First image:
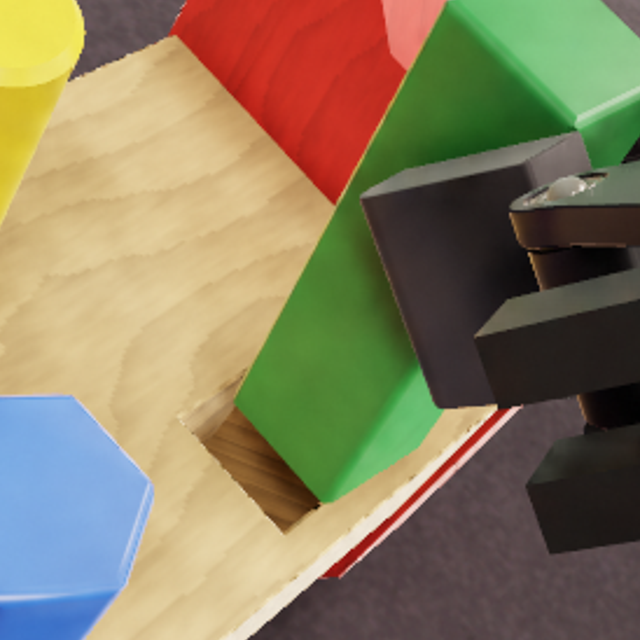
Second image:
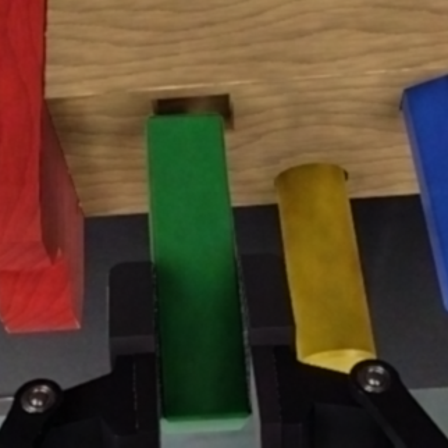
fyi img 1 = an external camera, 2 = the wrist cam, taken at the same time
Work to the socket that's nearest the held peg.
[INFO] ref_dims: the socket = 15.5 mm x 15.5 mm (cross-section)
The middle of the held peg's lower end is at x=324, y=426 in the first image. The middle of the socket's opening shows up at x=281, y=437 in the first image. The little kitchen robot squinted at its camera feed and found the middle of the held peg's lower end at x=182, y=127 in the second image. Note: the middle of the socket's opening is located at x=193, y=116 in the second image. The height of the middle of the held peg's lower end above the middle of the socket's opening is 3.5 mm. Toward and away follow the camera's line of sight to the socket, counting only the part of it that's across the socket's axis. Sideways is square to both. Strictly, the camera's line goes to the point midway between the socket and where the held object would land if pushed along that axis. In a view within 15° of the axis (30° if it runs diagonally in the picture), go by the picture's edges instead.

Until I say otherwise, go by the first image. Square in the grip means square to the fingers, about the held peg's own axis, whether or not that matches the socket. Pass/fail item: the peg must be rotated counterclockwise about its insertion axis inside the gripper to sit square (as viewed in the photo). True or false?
True
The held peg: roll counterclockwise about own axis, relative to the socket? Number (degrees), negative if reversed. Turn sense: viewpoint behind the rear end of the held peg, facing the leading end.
-5
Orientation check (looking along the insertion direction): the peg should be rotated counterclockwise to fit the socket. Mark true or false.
True
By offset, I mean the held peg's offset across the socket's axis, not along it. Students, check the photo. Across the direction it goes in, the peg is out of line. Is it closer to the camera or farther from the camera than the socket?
Farther
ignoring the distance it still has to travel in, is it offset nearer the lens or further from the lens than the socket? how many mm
further from the lens, 1.9 mm
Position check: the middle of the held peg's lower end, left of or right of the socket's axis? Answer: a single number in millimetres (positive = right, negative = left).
2.6
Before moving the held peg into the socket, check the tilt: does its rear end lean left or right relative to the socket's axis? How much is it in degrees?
Left, 6°
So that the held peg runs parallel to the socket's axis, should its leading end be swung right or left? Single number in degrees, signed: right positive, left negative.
-6
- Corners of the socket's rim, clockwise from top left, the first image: x=180, y=416, x=278, y=349, x=376, y=457, x=284, y=532
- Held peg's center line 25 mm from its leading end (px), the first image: x=421, y=271
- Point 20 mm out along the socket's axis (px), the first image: x=367, y=333
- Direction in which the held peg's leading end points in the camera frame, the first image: [-0.38, 0.58, 0.72]
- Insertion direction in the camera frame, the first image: [-0.45, 0.51, 0.73]
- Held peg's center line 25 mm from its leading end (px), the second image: x=192, y=254
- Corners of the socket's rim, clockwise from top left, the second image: x=152, y=100, x=231, y=94, x=232, y=131, x=158, y=136
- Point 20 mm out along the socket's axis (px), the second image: x=200, y=209
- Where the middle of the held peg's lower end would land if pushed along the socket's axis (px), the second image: x=181, y=111
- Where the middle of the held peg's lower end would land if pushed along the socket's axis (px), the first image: x=310, y=442
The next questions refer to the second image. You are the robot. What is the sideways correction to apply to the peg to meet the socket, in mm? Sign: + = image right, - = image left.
+2.4 mm
